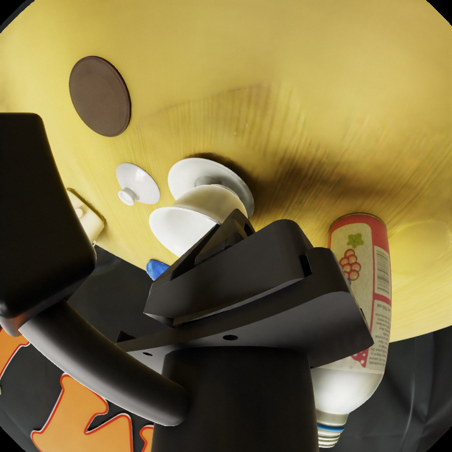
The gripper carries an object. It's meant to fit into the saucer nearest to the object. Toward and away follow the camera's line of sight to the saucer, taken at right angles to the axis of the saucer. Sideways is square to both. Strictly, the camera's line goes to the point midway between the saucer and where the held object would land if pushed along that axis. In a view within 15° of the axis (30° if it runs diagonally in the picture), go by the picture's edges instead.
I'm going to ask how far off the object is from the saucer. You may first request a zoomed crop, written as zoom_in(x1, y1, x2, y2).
zoom_in(100, 80, 320, 300)
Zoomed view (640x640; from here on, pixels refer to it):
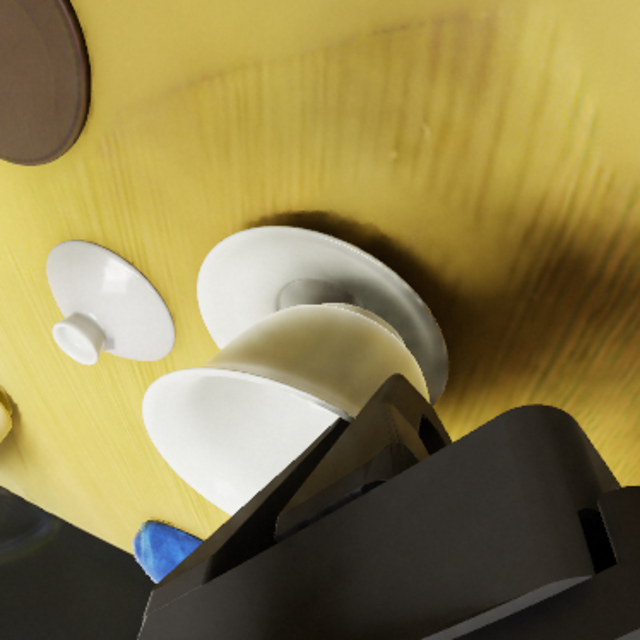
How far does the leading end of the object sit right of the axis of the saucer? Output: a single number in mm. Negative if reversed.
11.7
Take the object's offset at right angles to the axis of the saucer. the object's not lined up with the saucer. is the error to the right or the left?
to the right
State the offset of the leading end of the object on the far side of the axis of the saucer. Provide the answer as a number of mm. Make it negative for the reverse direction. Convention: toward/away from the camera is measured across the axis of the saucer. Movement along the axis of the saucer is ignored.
-14.9
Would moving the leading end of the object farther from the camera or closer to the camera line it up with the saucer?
Farther
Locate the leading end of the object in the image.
(353,346)
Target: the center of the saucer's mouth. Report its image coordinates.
(314,341)
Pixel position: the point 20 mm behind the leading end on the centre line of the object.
(329,393)
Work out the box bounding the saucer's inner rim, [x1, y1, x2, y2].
[204, 238, 437, 422]
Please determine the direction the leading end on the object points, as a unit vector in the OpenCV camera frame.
[0.34, -0.77, 0.54]
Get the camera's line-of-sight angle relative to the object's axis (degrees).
51.1
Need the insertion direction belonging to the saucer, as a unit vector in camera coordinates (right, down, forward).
[0.35, -0.77, 0.54]
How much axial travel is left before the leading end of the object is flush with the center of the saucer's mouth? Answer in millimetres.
5.8 mm
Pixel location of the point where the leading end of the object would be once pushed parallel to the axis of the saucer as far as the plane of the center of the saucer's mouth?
(359,333)
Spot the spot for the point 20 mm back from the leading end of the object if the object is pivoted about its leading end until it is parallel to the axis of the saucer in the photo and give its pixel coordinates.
(328,393)
